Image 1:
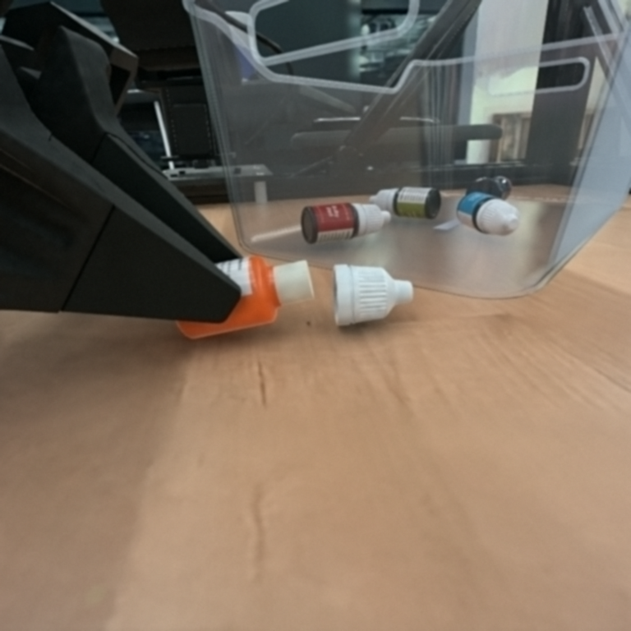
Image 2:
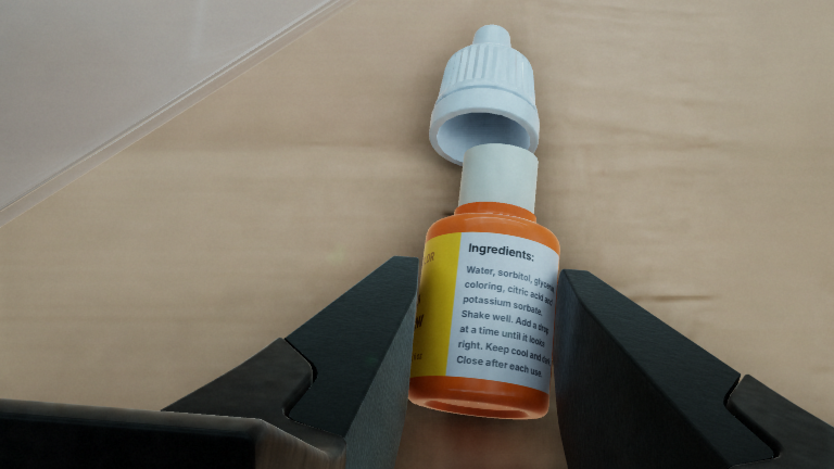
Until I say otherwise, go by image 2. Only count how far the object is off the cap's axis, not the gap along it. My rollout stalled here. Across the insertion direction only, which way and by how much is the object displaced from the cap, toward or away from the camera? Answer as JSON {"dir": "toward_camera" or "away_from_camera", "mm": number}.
{"dir": "toward_camera", "mm": 6}

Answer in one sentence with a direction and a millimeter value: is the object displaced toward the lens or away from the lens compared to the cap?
It is displaced 6 mm toward the lens.

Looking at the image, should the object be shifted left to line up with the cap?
Yes

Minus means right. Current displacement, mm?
-3 mm

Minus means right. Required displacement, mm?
3 mm

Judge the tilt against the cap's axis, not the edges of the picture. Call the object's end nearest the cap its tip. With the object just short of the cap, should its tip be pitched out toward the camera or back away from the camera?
Back away from the camera
